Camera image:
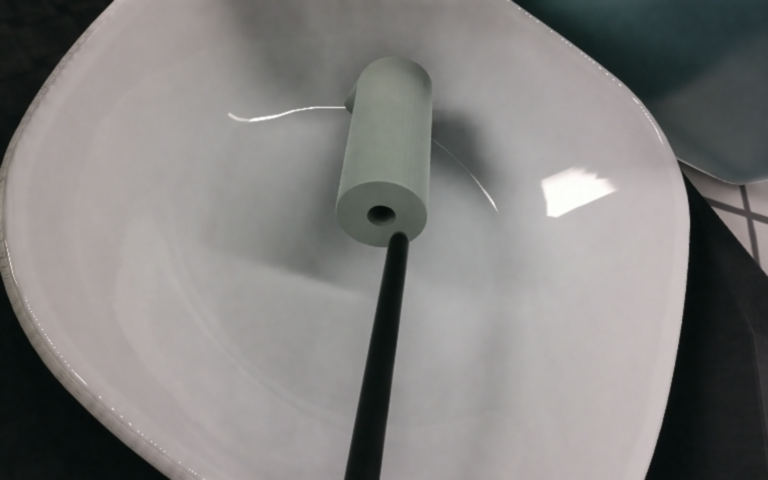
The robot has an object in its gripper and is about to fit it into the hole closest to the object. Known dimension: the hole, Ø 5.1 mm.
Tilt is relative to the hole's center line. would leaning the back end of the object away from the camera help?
yes
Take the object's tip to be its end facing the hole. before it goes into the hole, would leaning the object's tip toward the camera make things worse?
no
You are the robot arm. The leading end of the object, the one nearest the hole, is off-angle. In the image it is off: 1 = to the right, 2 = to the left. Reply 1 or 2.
1
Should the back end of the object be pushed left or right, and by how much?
Right, 3.2°
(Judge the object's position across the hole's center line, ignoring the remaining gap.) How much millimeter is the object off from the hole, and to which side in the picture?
3.7 mm to the right
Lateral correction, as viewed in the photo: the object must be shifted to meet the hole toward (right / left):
Left
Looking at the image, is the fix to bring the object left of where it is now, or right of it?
The fix is to bring it left.
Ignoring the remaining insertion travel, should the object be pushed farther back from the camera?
No.
